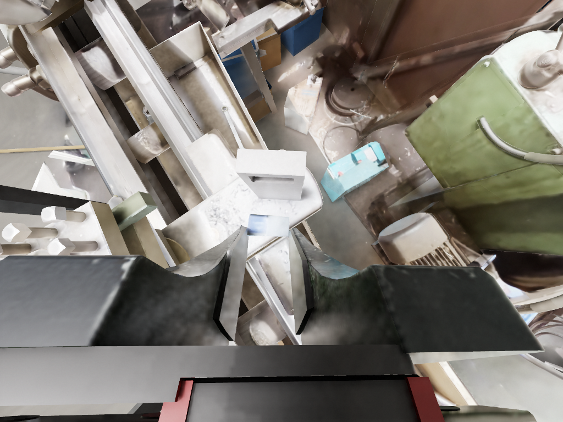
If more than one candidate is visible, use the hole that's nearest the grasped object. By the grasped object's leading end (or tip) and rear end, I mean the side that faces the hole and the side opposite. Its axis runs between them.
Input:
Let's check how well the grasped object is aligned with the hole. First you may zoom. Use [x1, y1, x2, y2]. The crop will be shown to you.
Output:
[230, 160, 330, 260]
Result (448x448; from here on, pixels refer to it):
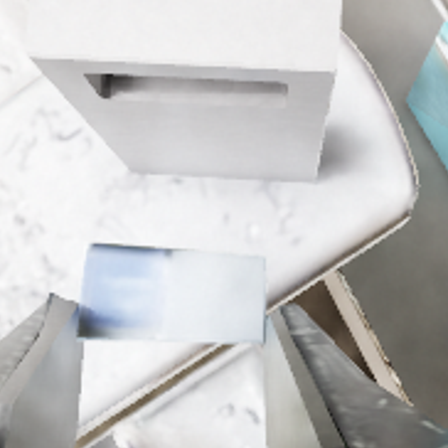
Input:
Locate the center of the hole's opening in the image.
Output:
[189, 91]
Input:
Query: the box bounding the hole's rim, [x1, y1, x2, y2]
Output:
[81, 72, 288, 108]
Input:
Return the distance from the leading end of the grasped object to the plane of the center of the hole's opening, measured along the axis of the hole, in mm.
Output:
24 mm
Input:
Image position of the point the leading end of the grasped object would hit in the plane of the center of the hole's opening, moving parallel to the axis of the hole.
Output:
[187, 109]
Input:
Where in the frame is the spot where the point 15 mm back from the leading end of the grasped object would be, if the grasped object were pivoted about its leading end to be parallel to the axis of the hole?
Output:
[169, 343]
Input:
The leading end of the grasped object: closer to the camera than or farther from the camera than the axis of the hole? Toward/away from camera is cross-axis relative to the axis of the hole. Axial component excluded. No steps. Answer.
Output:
Farther
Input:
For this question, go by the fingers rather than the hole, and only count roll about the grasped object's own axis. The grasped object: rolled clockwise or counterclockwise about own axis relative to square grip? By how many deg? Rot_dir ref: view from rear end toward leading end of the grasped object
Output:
Clockwise, 1 degree
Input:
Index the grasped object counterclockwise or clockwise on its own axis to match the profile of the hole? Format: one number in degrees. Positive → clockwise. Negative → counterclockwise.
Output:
-7
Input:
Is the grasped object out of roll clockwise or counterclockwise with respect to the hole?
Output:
Clockwise
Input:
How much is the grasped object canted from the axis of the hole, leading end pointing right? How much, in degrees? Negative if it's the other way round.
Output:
0
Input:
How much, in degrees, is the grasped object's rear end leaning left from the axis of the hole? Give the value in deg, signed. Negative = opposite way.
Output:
0
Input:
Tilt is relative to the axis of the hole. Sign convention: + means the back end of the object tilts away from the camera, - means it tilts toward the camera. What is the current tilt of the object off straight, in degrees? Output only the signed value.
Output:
+2
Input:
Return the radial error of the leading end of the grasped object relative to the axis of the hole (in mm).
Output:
11 mm
